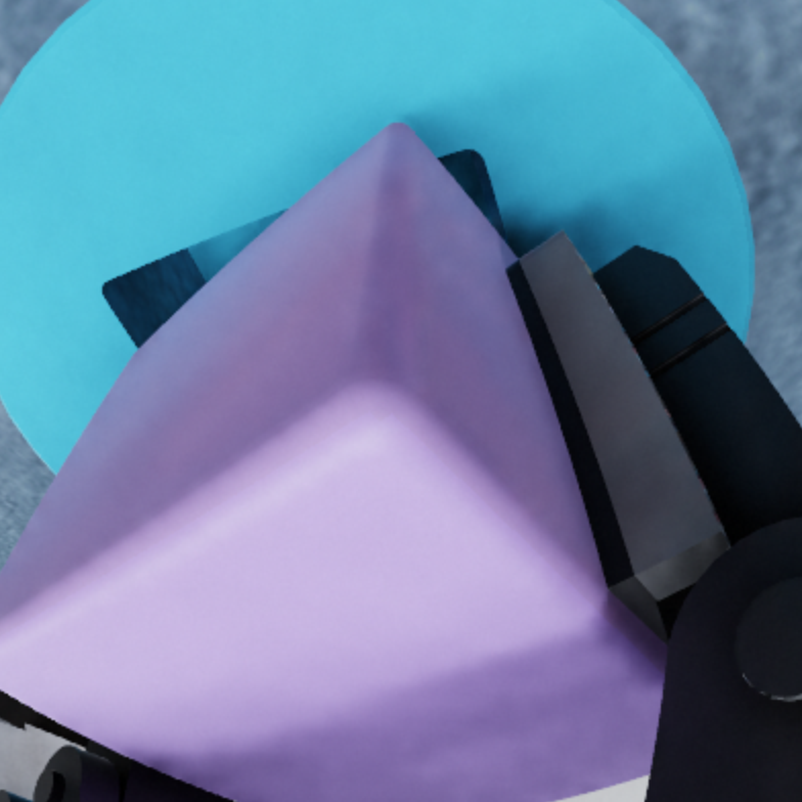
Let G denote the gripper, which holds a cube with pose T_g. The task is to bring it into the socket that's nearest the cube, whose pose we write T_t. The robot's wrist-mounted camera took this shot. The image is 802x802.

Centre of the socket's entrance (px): (349, 385)
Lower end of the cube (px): (381, 380)
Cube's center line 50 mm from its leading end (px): (350, 747)
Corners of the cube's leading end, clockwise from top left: (133, 352), (399, 113), (626, 407), (368, 546)
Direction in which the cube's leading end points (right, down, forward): [0.09, -0.56, 0.82]
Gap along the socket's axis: 4 mm
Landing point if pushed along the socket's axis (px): (382, 361)
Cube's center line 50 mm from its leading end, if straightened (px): (374, 757)
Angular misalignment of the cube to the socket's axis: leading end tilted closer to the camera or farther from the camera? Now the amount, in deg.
Farther, 3°
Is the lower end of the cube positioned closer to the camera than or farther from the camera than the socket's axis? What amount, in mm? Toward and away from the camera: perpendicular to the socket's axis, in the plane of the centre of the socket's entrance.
Closer, 5 mm
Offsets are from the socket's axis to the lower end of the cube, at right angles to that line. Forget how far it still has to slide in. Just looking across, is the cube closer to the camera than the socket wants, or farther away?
closer
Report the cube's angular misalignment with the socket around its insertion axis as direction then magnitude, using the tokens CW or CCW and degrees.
CCW 21
